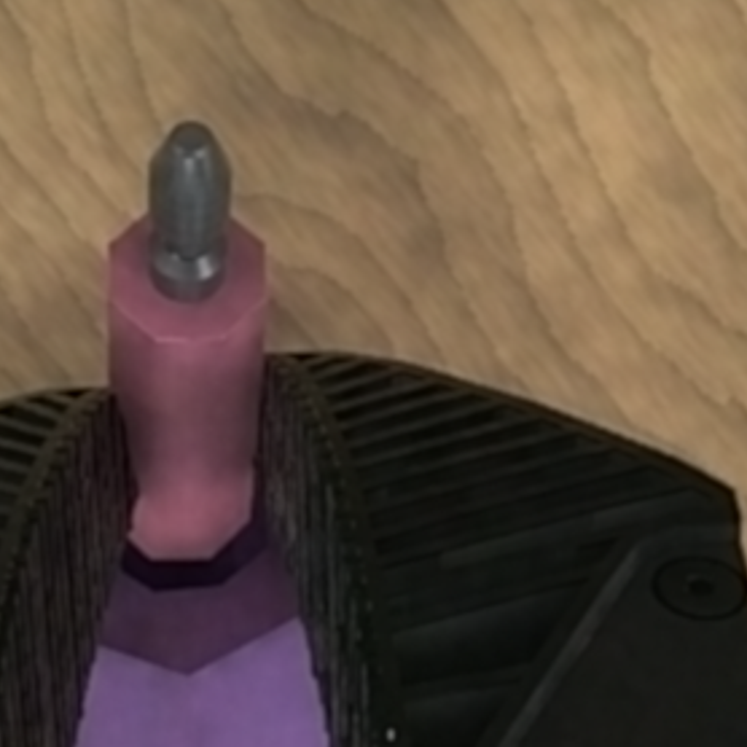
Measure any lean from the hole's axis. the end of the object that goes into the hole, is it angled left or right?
left

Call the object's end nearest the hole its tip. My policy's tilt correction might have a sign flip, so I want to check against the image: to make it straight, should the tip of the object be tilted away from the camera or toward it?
The tip should be tilted toward the camera.
